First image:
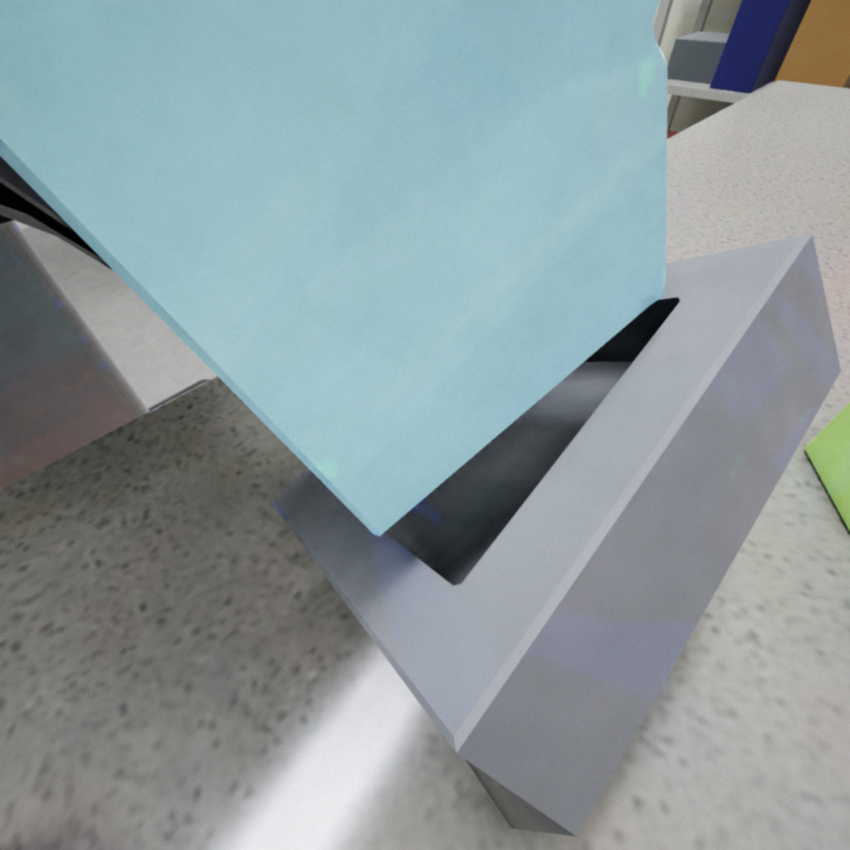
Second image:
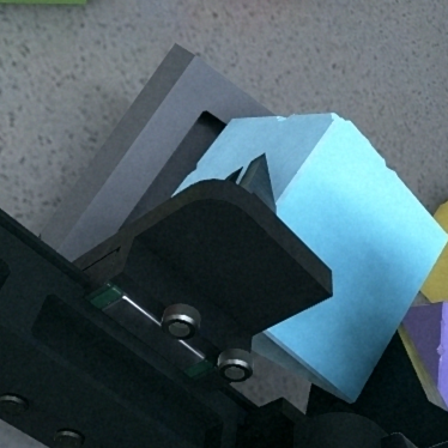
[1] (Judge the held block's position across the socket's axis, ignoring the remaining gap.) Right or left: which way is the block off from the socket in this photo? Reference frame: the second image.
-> It's off to the right.

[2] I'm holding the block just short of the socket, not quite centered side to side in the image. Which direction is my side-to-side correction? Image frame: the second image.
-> Leftward.

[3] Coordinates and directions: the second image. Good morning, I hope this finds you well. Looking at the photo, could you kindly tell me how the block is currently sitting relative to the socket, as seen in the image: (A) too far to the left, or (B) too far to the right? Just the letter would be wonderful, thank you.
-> B

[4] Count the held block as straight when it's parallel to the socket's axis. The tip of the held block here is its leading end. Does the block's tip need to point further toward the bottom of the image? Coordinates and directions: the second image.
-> No

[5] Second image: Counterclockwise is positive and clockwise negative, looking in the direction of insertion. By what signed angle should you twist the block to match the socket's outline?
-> +10.5°

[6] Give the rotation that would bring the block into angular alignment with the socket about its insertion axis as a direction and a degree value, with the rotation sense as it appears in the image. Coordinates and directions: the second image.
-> anticlockwise 10.5 deg

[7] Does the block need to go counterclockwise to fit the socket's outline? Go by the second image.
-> Yes

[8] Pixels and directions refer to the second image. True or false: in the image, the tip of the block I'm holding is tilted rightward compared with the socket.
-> False

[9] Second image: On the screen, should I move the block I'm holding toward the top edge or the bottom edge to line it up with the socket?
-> bottom

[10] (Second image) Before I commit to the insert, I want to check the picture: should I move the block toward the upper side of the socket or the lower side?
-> Move it toward the lower side in the picture.
